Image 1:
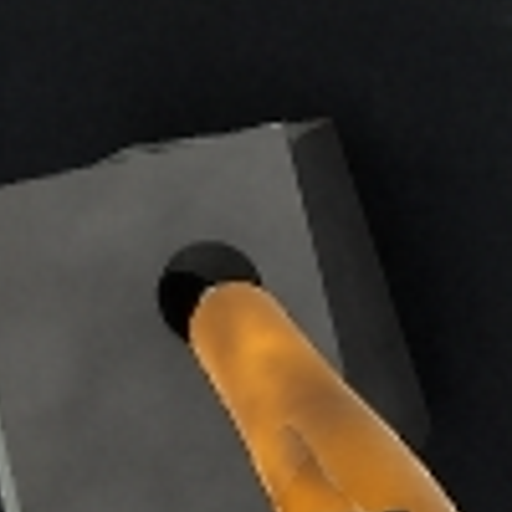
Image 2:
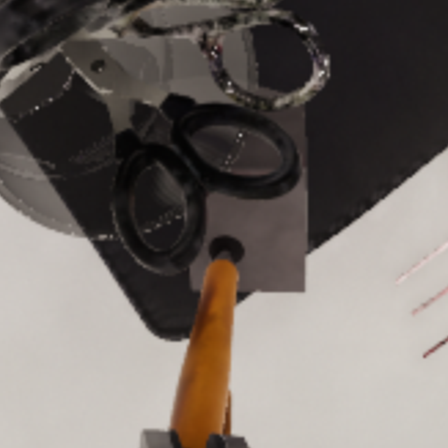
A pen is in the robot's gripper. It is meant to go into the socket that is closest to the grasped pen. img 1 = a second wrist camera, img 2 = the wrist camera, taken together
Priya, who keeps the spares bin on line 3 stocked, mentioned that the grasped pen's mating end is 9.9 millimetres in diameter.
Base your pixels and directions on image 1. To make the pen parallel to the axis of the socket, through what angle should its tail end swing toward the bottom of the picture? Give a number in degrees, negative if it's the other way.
-15
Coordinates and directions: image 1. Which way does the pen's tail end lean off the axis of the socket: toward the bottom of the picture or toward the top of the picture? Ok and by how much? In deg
15° down
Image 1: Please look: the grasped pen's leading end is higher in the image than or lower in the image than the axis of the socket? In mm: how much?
0.4 mm lower
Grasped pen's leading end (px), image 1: (215, 296)
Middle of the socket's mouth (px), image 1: (210, 294)
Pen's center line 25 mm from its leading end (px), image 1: (245, 342)
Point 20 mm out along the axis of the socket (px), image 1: (230, 278)
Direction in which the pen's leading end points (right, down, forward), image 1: [-0.14, -0.07, 0.99]
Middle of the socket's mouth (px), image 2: (226, 250)
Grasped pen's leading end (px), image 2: (225, 253)
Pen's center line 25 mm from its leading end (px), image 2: (220, 283)
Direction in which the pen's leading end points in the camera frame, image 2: [0.26, -0.44, 0.86]
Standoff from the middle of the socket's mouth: 2.3 mm
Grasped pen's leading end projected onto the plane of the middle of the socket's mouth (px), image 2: (225, 249)
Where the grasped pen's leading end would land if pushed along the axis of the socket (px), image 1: (212, 298)
